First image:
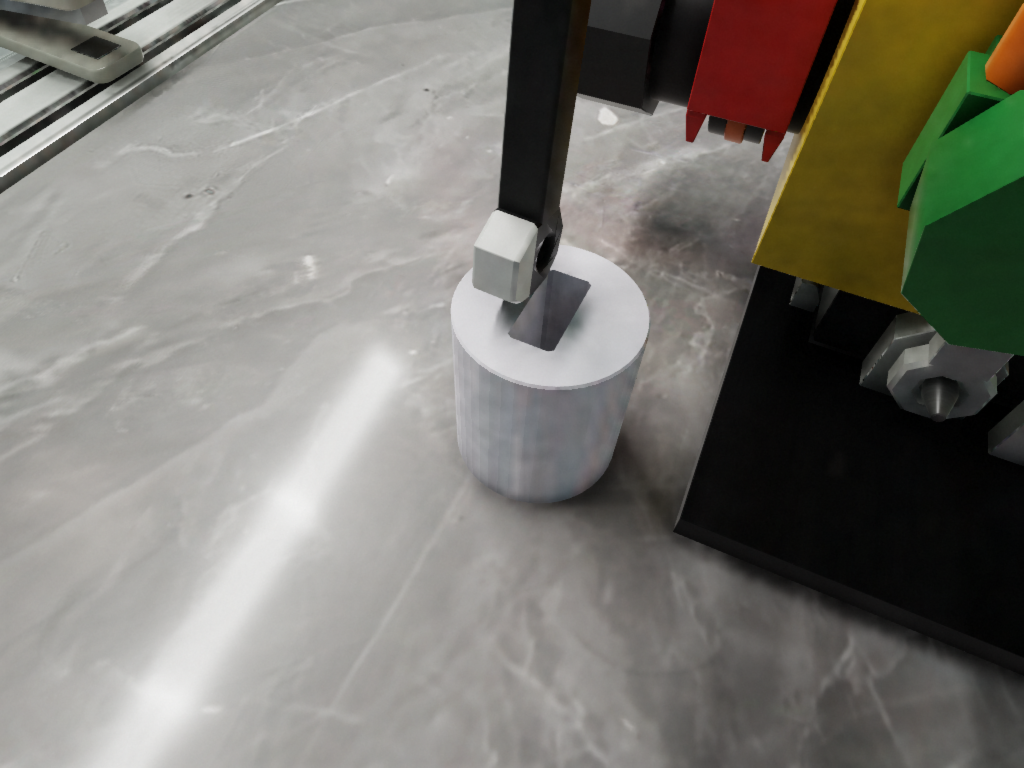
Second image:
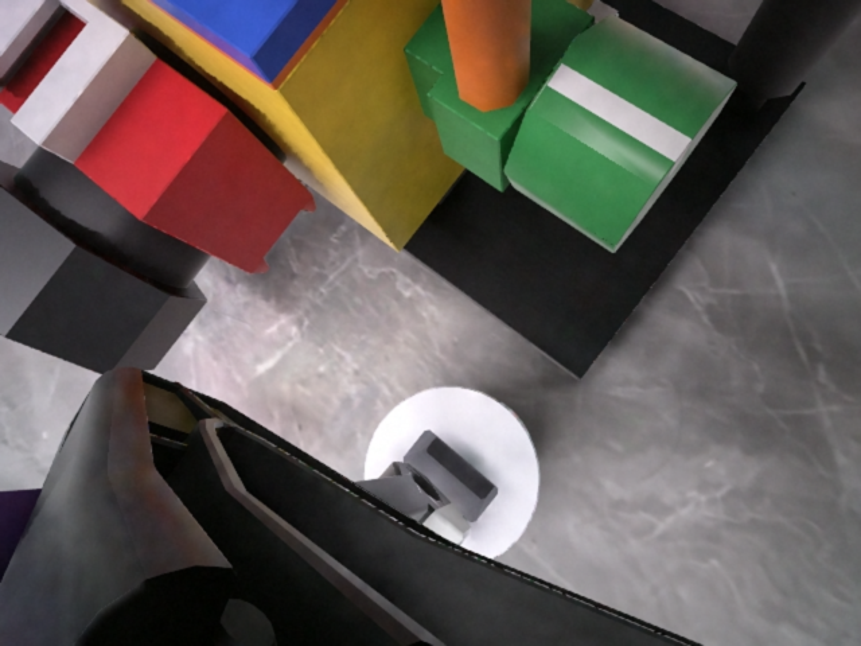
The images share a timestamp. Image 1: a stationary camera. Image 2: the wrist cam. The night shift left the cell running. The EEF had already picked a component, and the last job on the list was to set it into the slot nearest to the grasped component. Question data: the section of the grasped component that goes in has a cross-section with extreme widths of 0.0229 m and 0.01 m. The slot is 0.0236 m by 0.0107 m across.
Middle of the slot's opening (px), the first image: (551, 308)
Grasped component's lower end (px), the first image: (515, 283)
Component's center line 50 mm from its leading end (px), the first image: (542, 40)
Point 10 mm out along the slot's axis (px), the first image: (555, 274)
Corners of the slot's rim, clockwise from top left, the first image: (549, 268), (592, 283), (552, 353), (506, 335)
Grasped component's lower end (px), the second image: (427, 506)
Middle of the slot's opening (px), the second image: (449, 475)
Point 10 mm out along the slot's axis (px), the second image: (444, 479)
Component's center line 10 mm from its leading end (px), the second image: (416, 510)
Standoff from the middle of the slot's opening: 4.2 mm
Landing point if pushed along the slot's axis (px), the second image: (430, 503)
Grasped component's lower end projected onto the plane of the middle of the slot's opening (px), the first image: (515, 297)
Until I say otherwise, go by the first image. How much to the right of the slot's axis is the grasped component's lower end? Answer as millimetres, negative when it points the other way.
-8.2
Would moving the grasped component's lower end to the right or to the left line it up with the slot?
Right
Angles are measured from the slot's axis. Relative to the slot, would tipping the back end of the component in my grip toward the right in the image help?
No
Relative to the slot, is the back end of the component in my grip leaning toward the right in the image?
Yes
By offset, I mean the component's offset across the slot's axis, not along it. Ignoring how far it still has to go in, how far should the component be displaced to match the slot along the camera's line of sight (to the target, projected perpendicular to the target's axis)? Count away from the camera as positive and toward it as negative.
-2.3 mm
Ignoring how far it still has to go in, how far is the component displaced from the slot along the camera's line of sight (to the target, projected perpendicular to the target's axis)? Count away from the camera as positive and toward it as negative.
+2.3 mm
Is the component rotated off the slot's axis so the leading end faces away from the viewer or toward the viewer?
Toward
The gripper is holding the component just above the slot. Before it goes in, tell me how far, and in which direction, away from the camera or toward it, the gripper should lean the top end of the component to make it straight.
6 degrees, toward the camera
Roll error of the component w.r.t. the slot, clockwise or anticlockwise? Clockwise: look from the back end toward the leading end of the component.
Clockwise
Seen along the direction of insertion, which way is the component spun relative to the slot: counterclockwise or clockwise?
It's spun clockwise.
